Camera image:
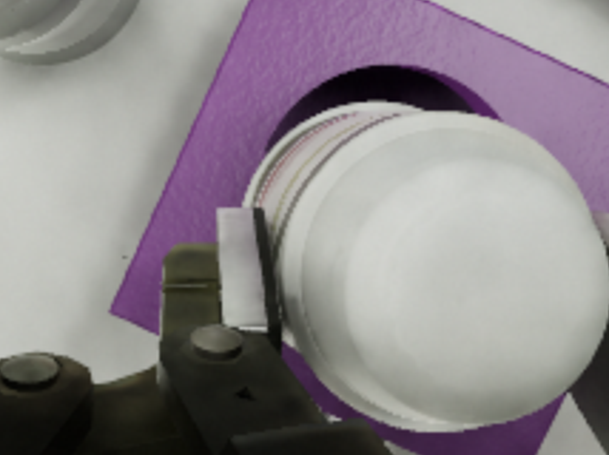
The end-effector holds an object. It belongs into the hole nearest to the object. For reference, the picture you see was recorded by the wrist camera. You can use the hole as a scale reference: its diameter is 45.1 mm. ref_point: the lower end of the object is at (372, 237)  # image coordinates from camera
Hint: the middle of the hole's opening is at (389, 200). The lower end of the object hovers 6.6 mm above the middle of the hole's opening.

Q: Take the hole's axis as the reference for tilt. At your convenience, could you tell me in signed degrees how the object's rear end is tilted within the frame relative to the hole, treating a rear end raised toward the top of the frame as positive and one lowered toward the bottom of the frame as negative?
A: +3°
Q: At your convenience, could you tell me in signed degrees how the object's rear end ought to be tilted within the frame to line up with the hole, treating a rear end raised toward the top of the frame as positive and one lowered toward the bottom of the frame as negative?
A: -3°
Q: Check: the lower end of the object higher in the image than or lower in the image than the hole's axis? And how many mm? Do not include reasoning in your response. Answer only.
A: lower, 5.5 mm
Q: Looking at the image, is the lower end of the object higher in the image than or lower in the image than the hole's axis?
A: lower
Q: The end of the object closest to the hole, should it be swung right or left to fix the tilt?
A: It should be swung right.
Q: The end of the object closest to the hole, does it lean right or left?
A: It leans left.
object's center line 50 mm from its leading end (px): (441, 273)
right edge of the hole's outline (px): (526, 200)
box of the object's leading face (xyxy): [238, 102, 506, 370]
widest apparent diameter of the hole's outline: 272 px
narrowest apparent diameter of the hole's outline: 266 px
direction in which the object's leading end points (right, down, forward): [-0.05, -0.08, 1.00]
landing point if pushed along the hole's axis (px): (370, 232)
